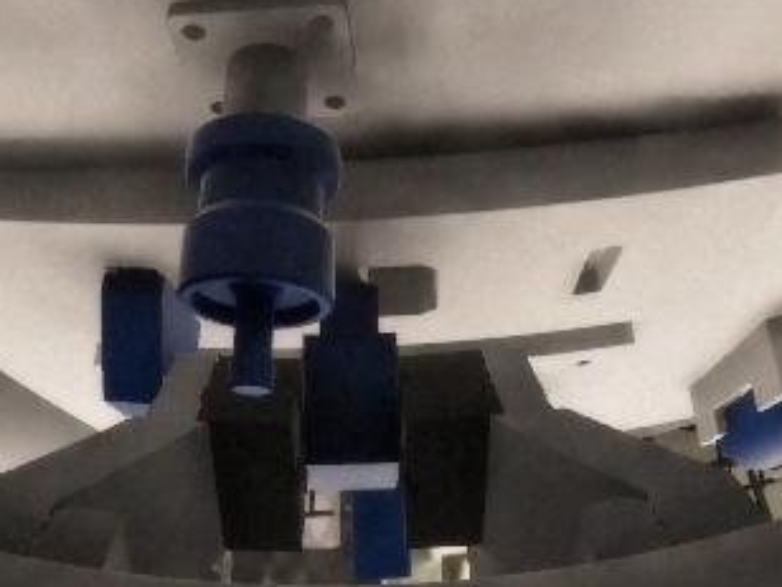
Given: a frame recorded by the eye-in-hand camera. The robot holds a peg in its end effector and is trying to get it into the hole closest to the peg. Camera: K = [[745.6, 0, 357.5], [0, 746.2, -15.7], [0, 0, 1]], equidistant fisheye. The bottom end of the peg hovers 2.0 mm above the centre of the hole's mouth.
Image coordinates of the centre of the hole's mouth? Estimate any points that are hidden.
[400, 293]
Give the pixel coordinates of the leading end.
[348, 304]
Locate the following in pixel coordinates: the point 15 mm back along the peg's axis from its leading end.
[351, 404]
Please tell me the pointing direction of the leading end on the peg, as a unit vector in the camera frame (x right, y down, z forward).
[-0.02, -0.68, 0.73]
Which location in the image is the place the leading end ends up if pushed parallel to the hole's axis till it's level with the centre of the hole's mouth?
[348, 291]
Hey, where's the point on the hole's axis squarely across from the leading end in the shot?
[401, 305]
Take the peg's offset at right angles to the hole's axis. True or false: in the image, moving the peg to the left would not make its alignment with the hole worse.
False
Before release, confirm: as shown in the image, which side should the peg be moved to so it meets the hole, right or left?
Right
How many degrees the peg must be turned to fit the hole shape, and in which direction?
4.7° counterclockwise
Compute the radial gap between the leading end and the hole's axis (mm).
7.6
